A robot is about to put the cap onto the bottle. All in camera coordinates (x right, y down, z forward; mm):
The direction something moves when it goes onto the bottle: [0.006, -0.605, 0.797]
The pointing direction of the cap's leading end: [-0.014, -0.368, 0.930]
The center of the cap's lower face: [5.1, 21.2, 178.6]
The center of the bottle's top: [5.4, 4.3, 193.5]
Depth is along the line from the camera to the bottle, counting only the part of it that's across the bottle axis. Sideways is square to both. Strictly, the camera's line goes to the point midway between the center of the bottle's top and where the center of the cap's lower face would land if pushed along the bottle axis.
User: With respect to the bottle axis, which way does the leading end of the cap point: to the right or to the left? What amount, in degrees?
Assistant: Left, 2°

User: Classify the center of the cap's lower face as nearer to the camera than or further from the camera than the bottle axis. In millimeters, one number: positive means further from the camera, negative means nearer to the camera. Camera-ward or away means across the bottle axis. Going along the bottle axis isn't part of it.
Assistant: +4.4

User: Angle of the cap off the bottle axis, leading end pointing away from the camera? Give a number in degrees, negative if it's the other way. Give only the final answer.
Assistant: +16

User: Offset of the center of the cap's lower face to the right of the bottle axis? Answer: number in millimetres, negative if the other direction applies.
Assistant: -0.3
